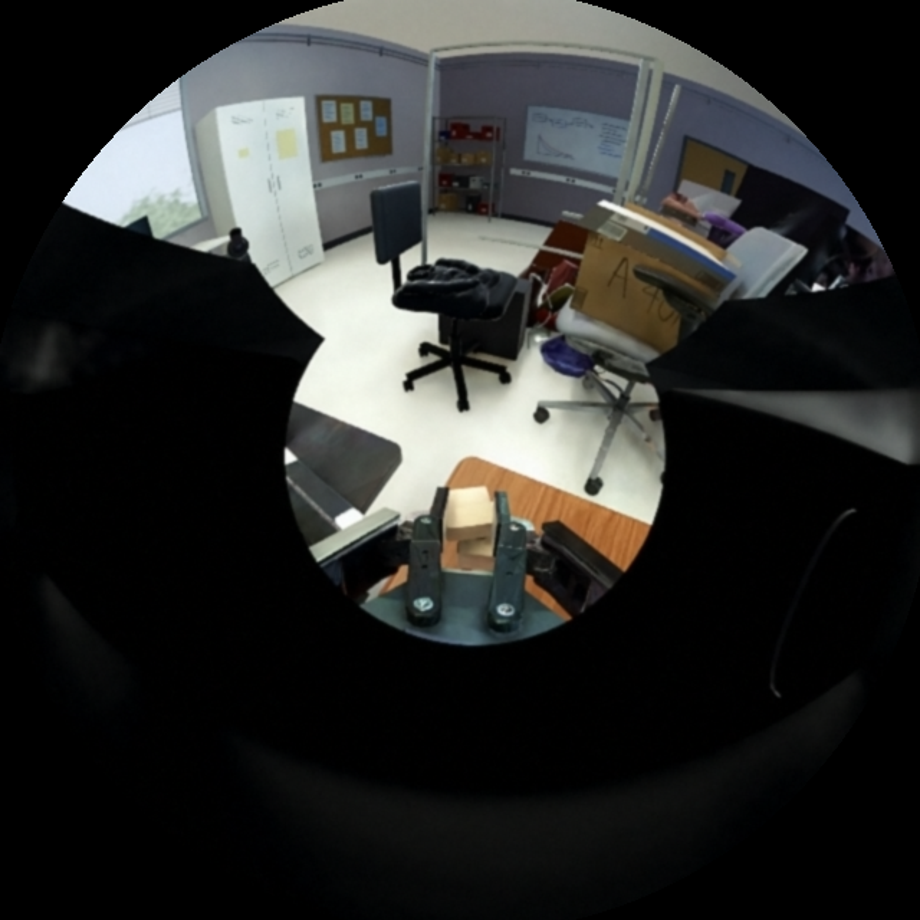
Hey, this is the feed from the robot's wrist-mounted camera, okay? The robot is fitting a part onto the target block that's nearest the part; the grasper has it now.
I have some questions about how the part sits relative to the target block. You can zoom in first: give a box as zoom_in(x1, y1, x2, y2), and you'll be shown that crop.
zoom_in(390, 420, 540, 570)
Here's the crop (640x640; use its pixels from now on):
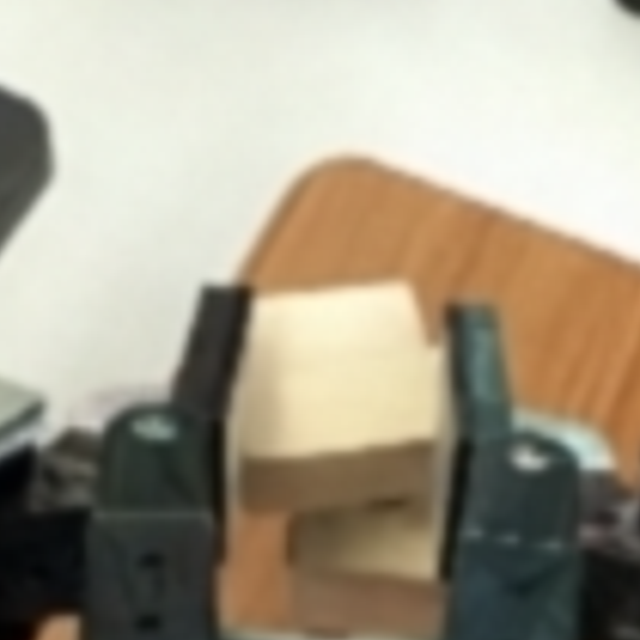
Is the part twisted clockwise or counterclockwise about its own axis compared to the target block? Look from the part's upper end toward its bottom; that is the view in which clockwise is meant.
counterclockwise
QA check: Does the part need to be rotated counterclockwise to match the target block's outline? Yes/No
No
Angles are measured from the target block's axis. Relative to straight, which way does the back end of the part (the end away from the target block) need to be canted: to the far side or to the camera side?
Camera side
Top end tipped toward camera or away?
away
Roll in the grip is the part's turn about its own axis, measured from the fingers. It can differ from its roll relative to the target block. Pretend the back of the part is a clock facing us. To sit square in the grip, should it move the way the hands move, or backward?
It should move the way the hands move, 15°.
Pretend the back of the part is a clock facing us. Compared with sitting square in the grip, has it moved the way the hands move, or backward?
It has moved backward, 15°.
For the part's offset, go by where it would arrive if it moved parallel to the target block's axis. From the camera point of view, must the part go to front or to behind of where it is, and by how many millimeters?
To front, 3.2 mm
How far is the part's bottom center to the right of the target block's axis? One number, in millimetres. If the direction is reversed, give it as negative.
-10.8
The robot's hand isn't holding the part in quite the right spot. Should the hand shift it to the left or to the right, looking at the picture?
It should shift it to the right.
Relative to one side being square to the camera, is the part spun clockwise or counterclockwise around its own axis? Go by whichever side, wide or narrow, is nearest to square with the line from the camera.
counterclockwise
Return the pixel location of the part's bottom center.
(324, 427)
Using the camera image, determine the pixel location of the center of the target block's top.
(389, 482)
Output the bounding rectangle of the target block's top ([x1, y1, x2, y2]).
[284, 387, 487, 582]
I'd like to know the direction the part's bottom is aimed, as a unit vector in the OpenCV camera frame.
[-0.03, 0.73, 0.68]
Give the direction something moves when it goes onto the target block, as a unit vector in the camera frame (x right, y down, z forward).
[-0.02, 0.61, 0.79]
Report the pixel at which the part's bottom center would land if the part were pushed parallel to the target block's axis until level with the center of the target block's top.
(322, 455)
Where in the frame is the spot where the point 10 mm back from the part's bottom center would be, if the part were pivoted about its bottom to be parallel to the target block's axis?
(327, 395)
